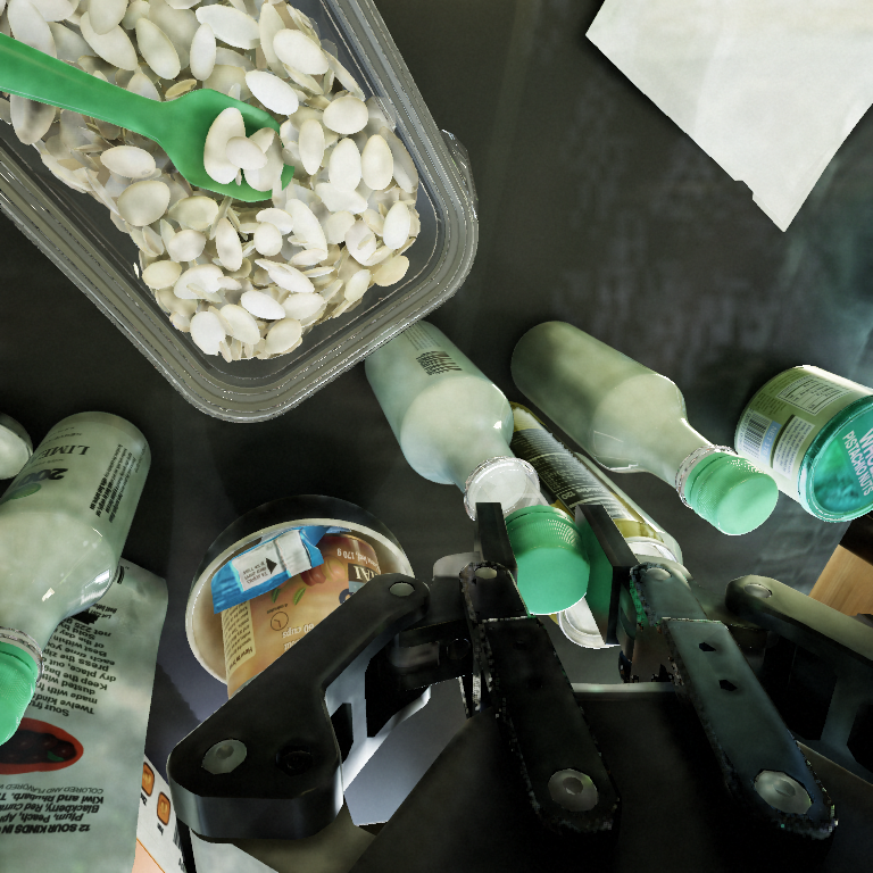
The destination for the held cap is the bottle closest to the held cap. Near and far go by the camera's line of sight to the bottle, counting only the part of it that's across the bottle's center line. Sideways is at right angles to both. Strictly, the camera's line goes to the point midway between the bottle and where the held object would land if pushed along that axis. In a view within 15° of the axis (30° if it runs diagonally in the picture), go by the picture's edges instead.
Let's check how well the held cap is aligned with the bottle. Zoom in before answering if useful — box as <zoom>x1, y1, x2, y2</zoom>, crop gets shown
<zoom>470, 470, 600, 600</zoom>
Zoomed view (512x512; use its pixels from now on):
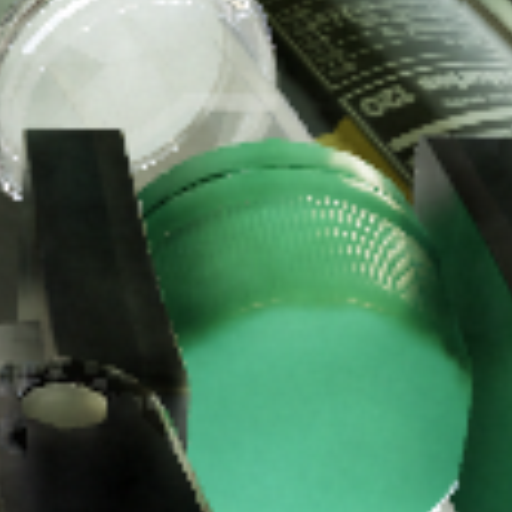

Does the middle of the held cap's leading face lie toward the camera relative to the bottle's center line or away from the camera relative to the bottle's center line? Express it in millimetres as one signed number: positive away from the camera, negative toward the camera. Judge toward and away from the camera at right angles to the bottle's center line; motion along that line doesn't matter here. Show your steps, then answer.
Leading end at [260, 276], bottle at [204, 201]
Gap along the axis ≈ 10.5 mm
Pushed straight on, it lands at [205, 199]
Its miss has a component of 1.1 px toward the camera
Scale that way ≈ 9.66 px/mm
Offset = 1.1 / 9.66 = 0.1 mm
Answer: -0.1

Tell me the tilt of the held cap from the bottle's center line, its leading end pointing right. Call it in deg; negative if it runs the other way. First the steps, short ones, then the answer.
Leading end at [260, 276]
10 mm back along its center line: [281, 362]
If it were straight, that would be at [318, 357]
The difference has a component of 32.7 px left
At about 14.0 px/mm, that's 32.7 / 14.0 = 2.3 mm
Its tail end leans asin(2.3 / 10) = 13° that way, so its leading end points right
Answer: 13

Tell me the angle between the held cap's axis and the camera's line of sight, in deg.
38
